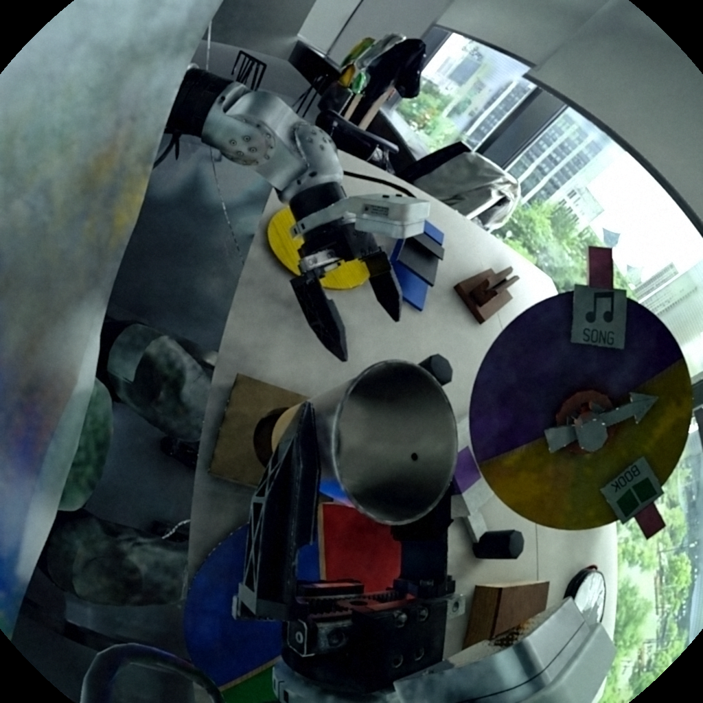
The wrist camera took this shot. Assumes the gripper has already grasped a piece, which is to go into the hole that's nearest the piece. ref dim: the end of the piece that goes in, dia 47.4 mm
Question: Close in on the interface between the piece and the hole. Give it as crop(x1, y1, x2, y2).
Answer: crop(240, 320, 500, 580)
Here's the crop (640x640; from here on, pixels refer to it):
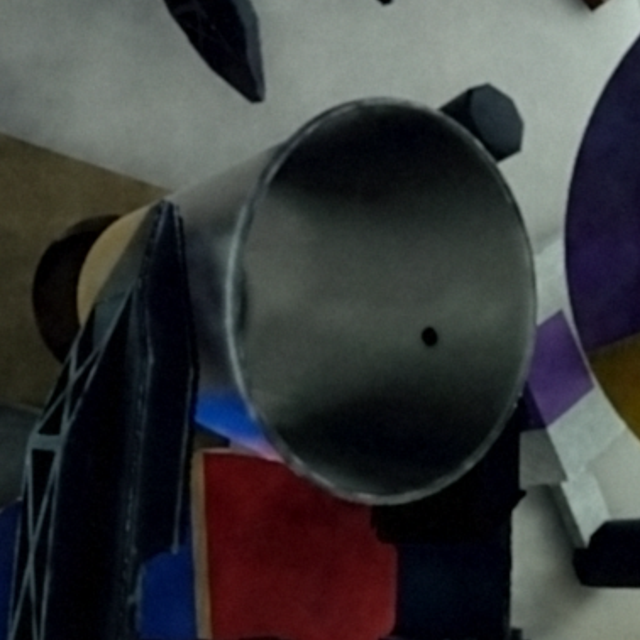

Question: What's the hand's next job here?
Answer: Swing the piece's back end 7 degrees left and 10 degrees up in the image, pivoting on its leading end. Move the piece 7.0 mm up in the image. Then guide it straight in.
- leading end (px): (166, 300)
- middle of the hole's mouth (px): (121, 300)
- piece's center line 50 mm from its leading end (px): (286, 302)
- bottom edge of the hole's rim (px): (116, 389)
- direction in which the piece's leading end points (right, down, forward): [-0.55, 0.24, 0.80]
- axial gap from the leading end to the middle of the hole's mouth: 38.5 mm
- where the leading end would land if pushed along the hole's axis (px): (119, 324)
